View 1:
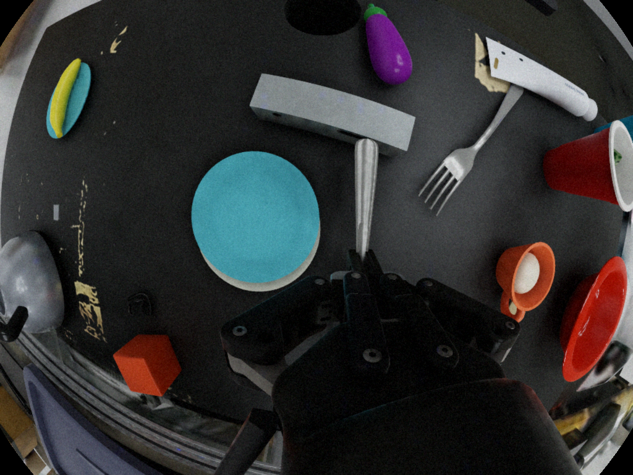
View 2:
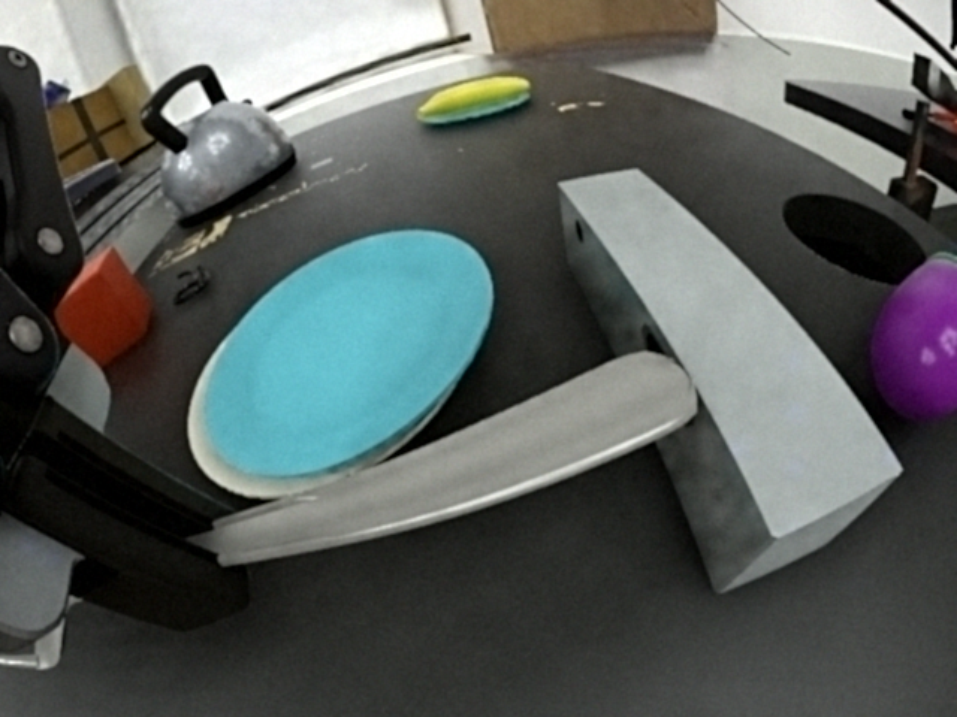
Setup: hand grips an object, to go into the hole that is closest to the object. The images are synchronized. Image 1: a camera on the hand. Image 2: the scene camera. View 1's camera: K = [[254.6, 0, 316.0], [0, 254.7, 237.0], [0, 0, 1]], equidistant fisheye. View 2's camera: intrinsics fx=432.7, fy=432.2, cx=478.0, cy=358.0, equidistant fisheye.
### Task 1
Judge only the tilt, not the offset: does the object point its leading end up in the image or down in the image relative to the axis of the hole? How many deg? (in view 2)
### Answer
up, 9.2 degrees

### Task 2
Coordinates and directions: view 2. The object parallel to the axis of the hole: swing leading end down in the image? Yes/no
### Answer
yes

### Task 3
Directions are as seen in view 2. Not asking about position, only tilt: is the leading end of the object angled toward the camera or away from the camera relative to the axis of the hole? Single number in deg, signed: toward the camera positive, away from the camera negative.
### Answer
-10.1

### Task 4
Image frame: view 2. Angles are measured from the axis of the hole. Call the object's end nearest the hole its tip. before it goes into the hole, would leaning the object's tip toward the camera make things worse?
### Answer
no

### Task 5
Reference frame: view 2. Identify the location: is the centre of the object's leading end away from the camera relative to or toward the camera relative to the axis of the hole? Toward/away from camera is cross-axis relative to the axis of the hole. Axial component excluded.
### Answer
toward

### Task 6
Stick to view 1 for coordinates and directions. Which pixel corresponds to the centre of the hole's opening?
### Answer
(353, 135)

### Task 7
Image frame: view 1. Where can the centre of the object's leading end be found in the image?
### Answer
(367, 138)

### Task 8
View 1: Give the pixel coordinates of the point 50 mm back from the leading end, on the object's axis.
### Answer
(363, 214)

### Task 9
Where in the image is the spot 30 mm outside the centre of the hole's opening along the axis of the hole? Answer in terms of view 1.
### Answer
(341, 175)

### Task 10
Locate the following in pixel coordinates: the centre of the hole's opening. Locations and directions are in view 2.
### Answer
(666, 372)

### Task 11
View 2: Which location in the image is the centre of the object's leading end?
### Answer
(682, 373)

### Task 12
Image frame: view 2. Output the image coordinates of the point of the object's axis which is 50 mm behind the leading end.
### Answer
(374, 506)

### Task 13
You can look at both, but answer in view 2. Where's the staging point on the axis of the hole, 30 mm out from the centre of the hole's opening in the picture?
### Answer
(510, 412)

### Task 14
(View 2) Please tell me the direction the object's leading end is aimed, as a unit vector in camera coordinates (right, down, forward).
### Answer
[0.92, -0.36, 0.13]

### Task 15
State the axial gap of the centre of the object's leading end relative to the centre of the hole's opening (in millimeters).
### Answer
2.0 mm

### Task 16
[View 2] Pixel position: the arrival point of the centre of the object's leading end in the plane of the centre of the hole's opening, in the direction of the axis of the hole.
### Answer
(693, 369)

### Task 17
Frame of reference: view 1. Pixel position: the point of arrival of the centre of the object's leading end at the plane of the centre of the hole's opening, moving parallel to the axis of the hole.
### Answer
(367, 136)

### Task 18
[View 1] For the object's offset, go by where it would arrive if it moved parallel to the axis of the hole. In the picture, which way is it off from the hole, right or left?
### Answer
right

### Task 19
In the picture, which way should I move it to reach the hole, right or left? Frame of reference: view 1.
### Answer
left
